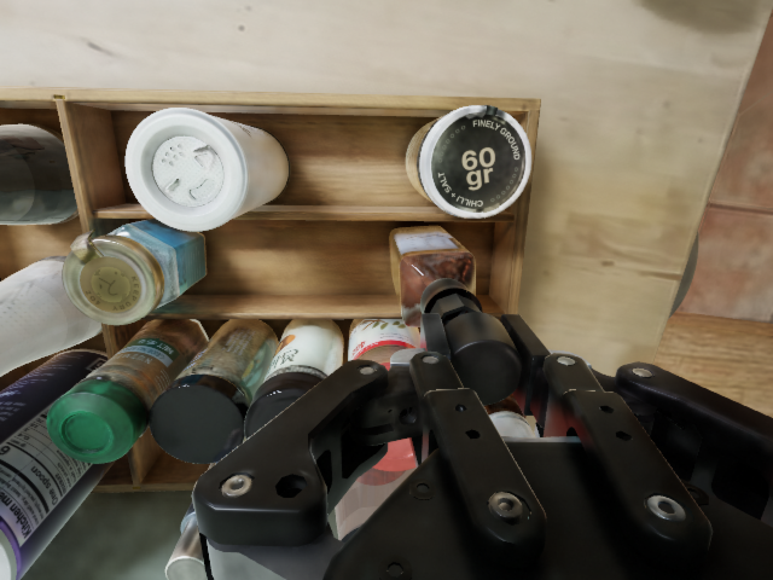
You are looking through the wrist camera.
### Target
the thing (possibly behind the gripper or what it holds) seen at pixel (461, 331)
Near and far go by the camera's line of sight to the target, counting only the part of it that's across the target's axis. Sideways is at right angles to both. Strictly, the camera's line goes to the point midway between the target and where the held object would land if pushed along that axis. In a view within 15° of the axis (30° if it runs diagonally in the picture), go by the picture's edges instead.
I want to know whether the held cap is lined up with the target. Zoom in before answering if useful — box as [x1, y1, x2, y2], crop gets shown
[390, 260, 530, 400]
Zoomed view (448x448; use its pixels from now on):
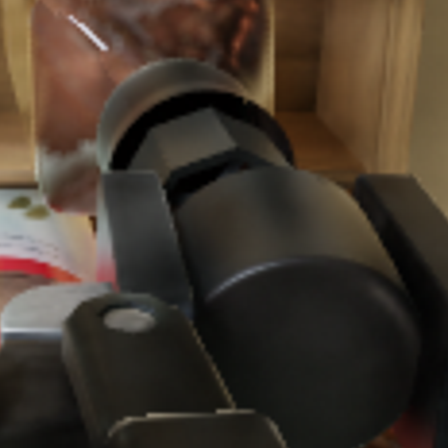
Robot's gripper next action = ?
Tilt the held cap's back end 7° right and 5° closer to the camera, pivoting on its leading end. Move the held cap 2 mm left and 2 mm closer to the camera. Then slide it straight on.
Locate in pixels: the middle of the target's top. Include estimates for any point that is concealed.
(226, 230)
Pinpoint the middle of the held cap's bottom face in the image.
(264, 264)
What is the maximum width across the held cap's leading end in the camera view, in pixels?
224 px
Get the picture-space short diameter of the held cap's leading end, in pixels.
186 px
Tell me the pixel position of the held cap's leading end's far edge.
(311, 343)
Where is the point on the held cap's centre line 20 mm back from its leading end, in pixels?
(299, 367)
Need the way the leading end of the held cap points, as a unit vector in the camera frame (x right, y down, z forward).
[0.00, -0.43, 0.90]
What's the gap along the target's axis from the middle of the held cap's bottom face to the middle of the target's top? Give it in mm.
9 mm
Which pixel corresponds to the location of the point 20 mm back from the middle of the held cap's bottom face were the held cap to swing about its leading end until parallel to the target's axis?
(312, 344)
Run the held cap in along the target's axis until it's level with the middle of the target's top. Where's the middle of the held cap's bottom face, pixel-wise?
(246, 235)
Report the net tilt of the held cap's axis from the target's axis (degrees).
9°
